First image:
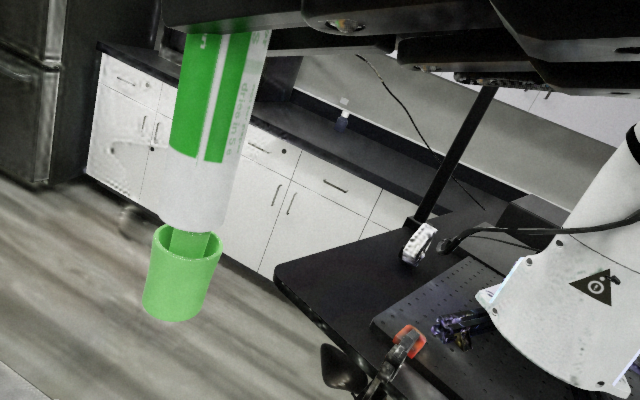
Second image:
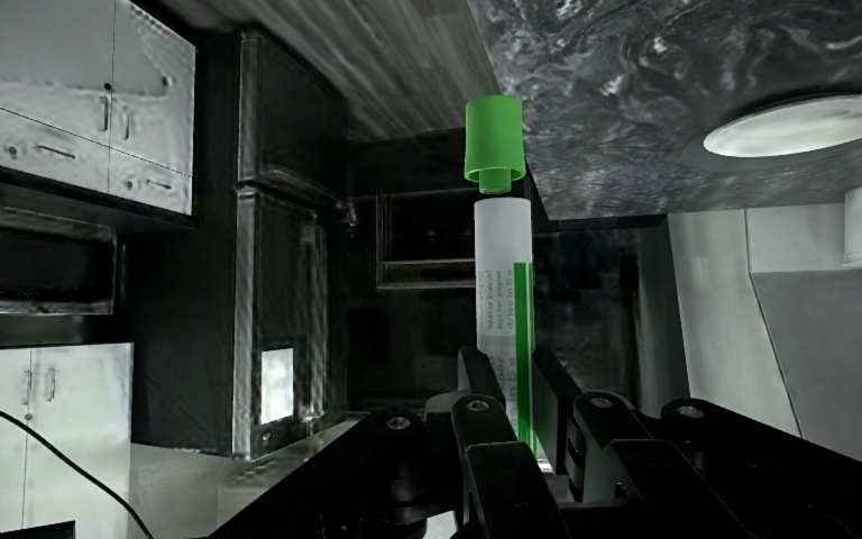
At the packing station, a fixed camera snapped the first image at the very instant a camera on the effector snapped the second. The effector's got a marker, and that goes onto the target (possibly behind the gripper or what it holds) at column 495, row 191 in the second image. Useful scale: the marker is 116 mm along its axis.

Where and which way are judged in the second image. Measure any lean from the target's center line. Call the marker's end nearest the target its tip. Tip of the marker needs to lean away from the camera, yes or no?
Yes
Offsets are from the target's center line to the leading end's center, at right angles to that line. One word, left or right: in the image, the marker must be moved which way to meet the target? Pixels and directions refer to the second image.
left
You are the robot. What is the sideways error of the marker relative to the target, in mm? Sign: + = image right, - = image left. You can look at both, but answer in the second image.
+2.0 mm
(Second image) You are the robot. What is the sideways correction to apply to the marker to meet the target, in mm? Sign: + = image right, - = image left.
-2.0 mm
